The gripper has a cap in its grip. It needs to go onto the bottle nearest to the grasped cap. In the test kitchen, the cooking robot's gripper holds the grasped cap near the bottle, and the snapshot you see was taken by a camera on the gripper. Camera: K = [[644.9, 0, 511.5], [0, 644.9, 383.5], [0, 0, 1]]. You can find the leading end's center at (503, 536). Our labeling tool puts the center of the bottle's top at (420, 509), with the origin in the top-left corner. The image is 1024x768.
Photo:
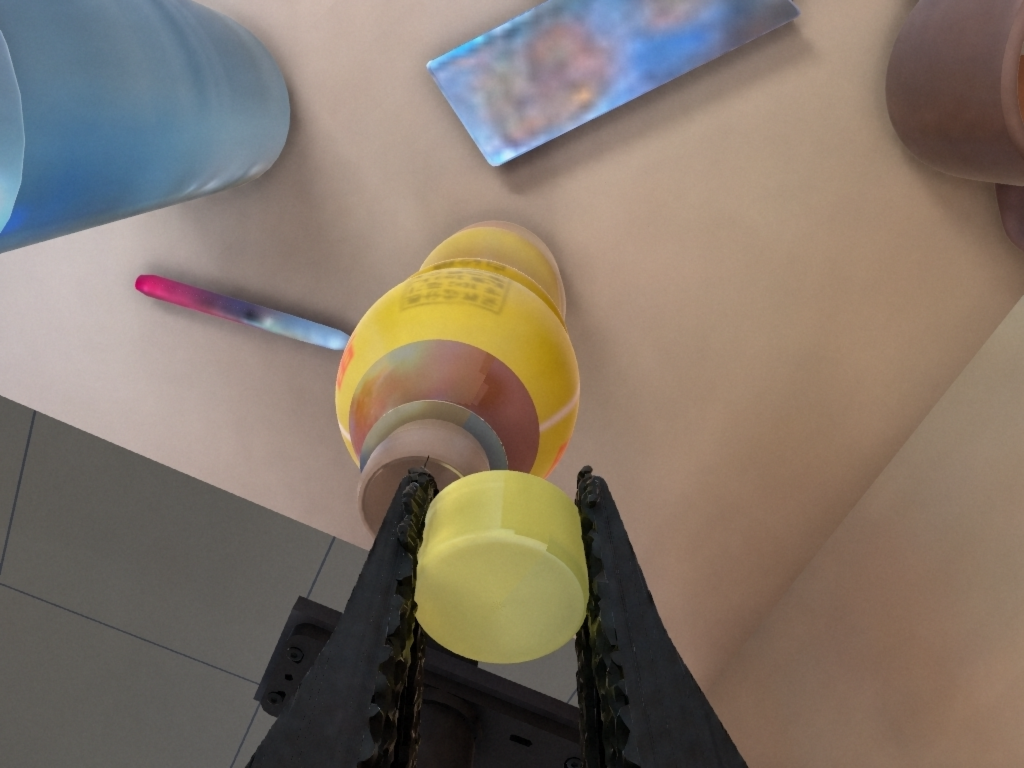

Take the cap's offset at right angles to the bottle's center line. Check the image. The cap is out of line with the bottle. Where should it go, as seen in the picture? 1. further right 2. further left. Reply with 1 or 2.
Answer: 2
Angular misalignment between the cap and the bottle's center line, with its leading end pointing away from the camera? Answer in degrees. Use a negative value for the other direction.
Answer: -6.4
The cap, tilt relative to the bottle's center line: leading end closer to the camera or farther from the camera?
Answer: Closer
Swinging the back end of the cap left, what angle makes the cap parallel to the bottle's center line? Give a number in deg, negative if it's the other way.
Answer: 2.0
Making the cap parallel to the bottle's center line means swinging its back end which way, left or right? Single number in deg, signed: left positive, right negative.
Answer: 2.0
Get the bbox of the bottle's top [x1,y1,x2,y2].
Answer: [357, 452, 483, 561]
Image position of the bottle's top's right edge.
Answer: (482, 522)
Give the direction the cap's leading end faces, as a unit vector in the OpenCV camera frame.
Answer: [0.04, -0.46, 0.89]
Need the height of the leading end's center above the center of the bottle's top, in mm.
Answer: 7 mm
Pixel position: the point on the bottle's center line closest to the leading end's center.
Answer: (413, 529)
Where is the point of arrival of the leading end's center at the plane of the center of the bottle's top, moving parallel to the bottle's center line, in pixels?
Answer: (506, 515)
